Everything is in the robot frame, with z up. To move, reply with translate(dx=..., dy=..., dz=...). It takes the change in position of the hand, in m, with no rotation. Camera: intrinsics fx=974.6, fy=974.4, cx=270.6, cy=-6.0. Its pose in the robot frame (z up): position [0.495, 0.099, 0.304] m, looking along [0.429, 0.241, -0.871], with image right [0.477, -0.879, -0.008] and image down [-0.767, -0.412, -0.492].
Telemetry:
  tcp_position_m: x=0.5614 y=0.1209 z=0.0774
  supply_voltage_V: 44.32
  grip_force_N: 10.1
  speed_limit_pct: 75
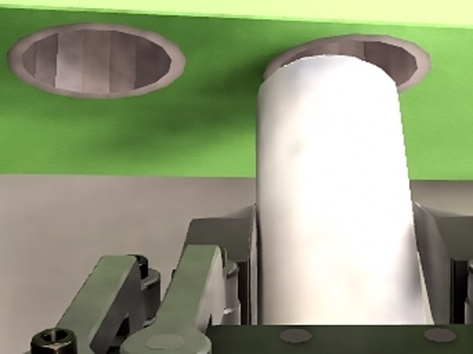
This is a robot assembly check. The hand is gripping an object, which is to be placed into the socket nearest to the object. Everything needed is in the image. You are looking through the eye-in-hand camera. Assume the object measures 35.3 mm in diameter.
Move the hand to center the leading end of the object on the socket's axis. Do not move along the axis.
translate(dx=0.0033, dy=-0.0053, dz=-0.0046)
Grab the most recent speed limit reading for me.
75%
